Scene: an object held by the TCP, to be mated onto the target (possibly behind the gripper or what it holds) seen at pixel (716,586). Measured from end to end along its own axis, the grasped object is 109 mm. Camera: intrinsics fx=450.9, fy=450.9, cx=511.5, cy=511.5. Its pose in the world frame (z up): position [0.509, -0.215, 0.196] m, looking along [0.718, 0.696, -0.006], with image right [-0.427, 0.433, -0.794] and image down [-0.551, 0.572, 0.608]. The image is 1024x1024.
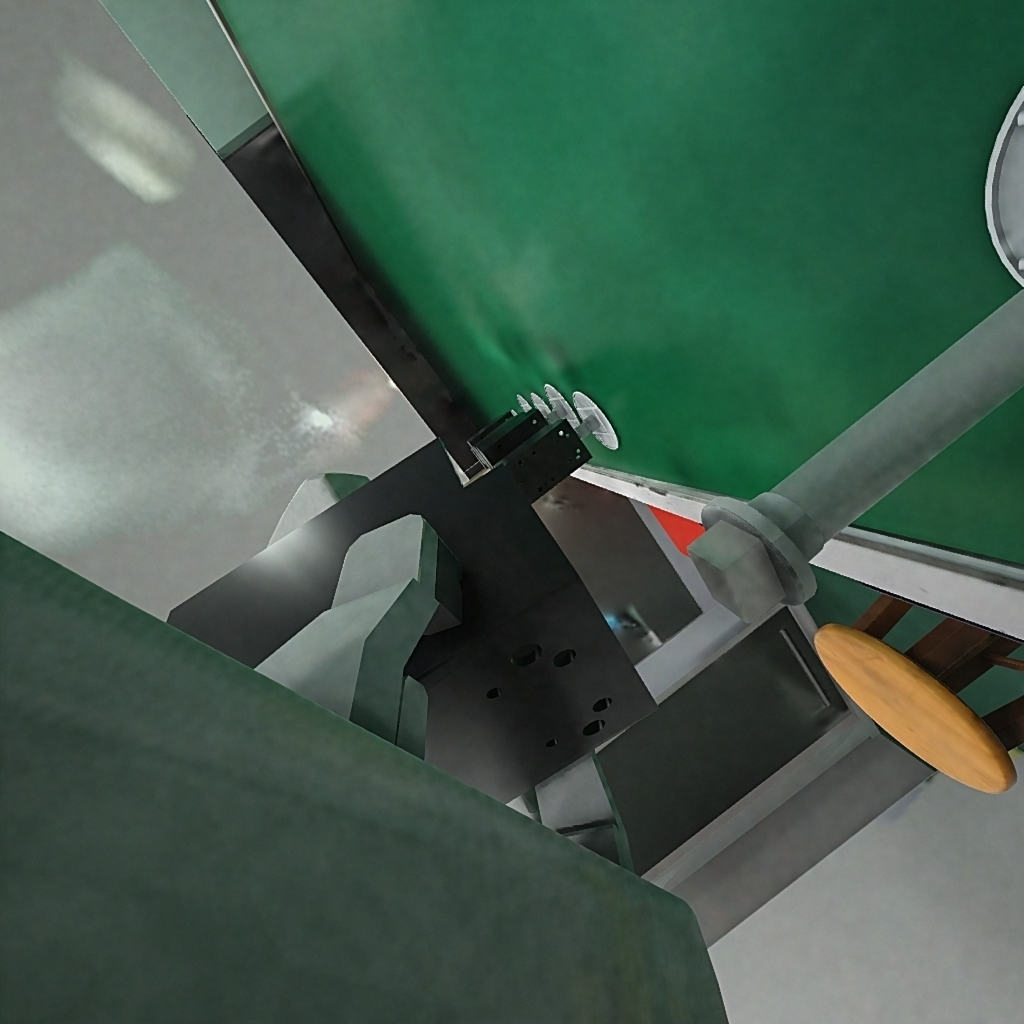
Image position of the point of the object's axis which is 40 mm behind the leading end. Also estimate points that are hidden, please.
[449, 675]

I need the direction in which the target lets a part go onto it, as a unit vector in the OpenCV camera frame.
[0.79, -0.61, 0.01]

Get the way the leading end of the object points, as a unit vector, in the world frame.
[-0.08, 0.04, -1.00]

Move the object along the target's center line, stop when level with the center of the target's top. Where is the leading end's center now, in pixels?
[658, 533]

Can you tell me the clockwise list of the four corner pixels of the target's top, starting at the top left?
[682, 545], [722, 572], [750, 628], [711, 597]

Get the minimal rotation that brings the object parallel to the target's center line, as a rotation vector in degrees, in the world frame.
[-2, -4, 0]

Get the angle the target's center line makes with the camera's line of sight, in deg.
76°

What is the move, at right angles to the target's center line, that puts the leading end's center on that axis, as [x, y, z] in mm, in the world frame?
[-19.2, 1.0, 0.0]

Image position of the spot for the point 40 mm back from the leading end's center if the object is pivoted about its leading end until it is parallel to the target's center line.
[456, 687]

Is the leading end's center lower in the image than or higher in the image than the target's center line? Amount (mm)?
higher, 17.4 mm

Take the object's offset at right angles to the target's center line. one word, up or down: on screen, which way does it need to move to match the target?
down

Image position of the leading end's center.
[583, 590]

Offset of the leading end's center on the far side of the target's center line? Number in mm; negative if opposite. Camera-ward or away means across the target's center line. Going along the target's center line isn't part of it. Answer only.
+8.2

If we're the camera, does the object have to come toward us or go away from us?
toward us

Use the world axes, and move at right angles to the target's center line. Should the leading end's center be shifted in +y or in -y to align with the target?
+y

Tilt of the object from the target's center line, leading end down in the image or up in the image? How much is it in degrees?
down, 5°

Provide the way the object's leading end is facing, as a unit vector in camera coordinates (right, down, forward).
[0.84, -0.54, -0.02]

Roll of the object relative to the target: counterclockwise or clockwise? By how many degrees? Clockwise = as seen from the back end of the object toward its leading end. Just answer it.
clockwise, 12°
